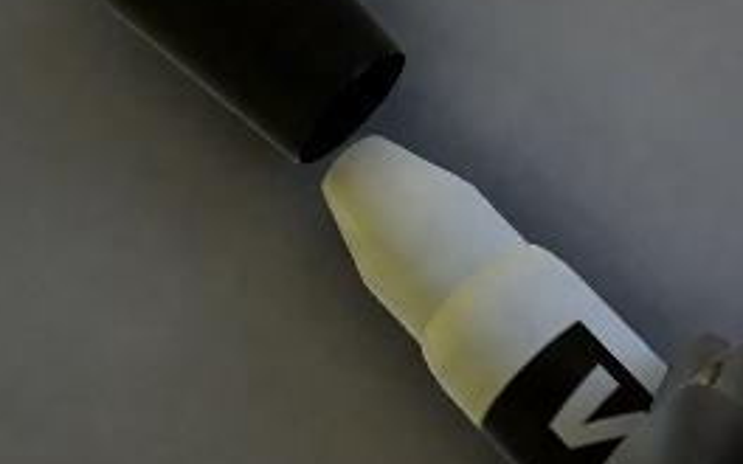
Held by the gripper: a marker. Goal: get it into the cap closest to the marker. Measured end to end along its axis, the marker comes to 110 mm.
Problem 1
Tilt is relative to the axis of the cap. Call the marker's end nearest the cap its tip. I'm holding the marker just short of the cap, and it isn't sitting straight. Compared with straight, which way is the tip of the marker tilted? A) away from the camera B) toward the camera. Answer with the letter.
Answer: A
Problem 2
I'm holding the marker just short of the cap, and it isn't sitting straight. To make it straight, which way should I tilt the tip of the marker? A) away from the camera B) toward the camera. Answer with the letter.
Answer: B
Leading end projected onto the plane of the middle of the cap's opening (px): (325, 138)
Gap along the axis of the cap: 0.38 cm
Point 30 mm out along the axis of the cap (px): (569, 321)
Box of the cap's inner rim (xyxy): [297, 49, 402, 161]
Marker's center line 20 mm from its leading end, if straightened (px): (497, 306)
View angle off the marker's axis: 67.6°
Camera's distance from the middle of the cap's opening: 14.8 cm
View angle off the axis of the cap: 75.8°
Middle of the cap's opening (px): (350, 106)
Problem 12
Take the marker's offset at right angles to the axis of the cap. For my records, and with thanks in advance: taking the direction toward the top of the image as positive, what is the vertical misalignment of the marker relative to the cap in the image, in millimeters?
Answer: -4.0 mm
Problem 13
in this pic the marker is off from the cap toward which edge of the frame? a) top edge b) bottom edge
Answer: b
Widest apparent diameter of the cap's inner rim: 149 px
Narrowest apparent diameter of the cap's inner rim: 38 px
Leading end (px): (353, 165)
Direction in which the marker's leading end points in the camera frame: [-0.68, -0.73, 0.12]
